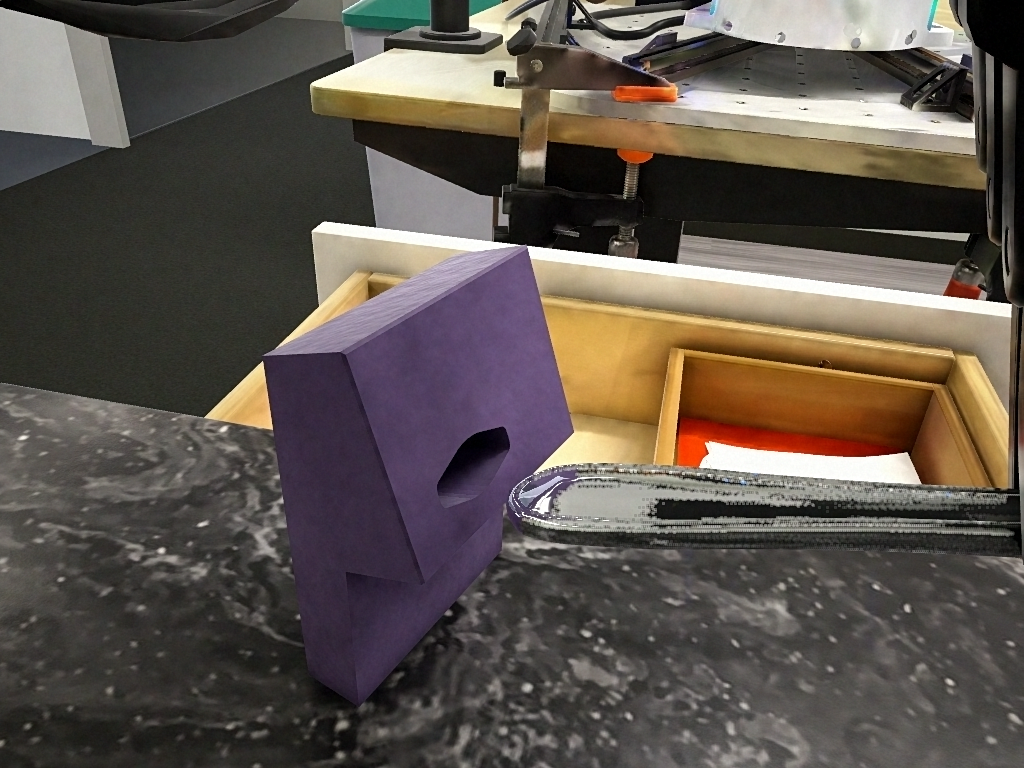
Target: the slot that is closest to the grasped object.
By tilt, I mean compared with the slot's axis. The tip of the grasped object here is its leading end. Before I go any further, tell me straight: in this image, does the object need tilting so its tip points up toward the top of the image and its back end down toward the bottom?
Yes
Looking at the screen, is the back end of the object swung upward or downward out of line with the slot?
upward
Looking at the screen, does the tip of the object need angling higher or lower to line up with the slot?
Higher
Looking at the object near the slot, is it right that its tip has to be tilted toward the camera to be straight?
No
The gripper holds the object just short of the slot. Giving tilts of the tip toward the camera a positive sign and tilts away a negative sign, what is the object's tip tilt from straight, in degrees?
+8°
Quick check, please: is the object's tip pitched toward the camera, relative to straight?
Yes
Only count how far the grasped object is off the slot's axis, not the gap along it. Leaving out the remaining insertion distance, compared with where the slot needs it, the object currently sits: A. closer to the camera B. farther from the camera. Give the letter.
B
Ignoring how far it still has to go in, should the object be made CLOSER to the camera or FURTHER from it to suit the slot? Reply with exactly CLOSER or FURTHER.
CLOSER
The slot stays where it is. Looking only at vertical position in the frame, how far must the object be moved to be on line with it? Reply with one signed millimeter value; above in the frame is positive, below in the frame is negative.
+5.3 mm
